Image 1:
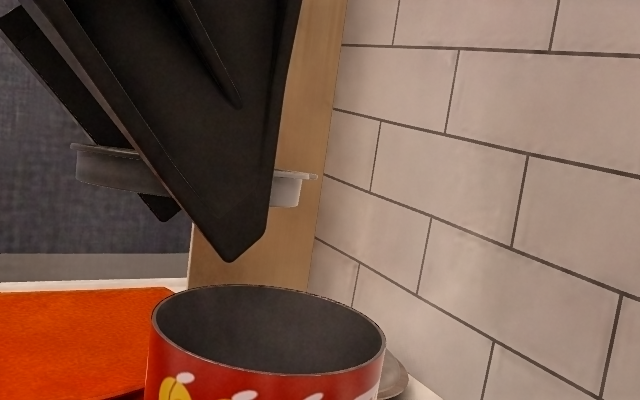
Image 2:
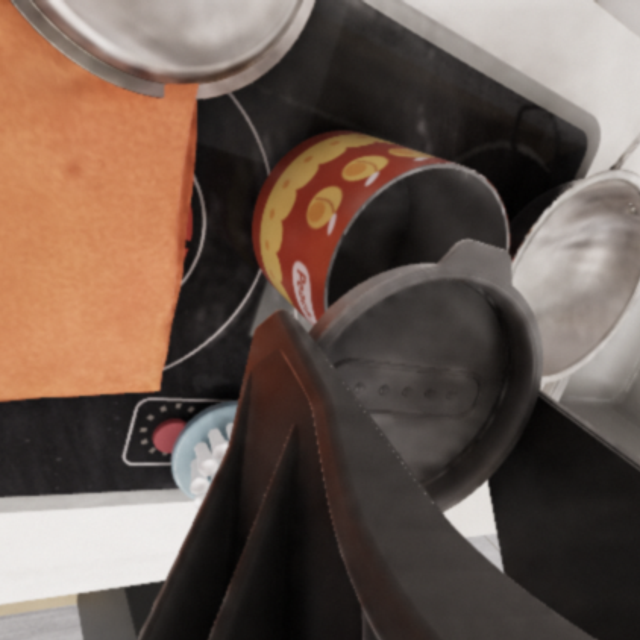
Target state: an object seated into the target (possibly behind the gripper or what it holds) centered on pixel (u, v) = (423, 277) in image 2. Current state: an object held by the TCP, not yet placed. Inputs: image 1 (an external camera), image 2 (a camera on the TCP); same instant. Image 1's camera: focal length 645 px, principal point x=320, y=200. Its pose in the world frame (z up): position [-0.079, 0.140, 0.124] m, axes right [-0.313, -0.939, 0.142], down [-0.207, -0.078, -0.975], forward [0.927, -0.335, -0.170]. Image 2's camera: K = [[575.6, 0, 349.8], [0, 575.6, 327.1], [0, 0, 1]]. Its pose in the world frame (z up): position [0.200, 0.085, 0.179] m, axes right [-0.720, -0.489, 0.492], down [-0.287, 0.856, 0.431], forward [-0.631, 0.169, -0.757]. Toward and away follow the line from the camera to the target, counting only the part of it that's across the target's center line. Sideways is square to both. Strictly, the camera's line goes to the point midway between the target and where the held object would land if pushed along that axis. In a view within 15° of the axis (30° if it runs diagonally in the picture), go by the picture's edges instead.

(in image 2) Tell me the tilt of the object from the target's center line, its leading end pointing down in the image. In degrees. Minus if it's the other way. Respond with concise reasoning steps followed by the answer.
Leading end at x=404, y=388
10 mm back along its center line: x=426, y=409
If it were straight, that would be at x=429, y=411
The difference has a component of 0.5 px up in the image
At about 4.52 px/mm, that's 0.5 / 4.52 = 0.1 mm
Its rear end leans asin(0.1 / 10) = 1° that way, so its leading end points down in the image
Final answer: 1
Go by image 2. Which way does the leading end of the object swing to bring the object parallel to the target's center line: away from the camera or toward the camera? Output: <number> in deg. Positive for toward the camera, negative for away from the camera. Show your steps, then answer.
If it were straight, the object would be seen about 49° from end-on
It's seen about 42° from end-on
Its rear end leans 49 - 42 = 7° toward the camera, so its leading end points away from the camera
Final answer: 7
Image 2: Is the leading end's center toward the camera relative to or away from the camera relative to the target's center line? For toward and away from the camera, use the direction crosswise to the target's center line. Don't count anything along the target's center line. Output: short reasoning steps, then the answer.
Image 2: leading end at x=404, y=388, target at x=423, y=277
Image 1: leading end at x=190, y=193, target at x=270, y=322
Let g be the gap along the axis, d the offset away from image 2's camera, and s the offset downward in image 2
s ≈ 25.9 mm
In image 2 it looks 10.0 mm out along the axis: 0.69 g + 0.72 d - 0.08 s = 10.0
In image 1 it looks 32.7 mm out along the axis: 0.93 g - 0.36 d - 0.05 s = 32.7
Solving: g = 31.4 mm, d = -13.3 mm
Final answer: Toward
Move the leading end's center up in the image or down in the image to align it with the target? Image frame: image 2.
Up
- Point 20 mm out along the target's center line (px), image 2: x=468, y=305
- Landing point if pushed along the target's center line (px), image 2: x=340, y=330
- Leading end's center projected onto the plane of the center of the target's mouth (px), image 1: x=178, y=298
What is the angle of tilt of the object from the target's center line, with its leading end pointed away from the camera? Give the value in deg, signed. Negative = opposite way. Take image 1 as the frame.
-7
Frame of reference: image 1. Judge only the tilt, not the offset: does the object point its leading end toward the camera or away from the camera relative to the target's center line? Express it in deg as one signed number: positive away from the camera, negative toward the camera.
-7
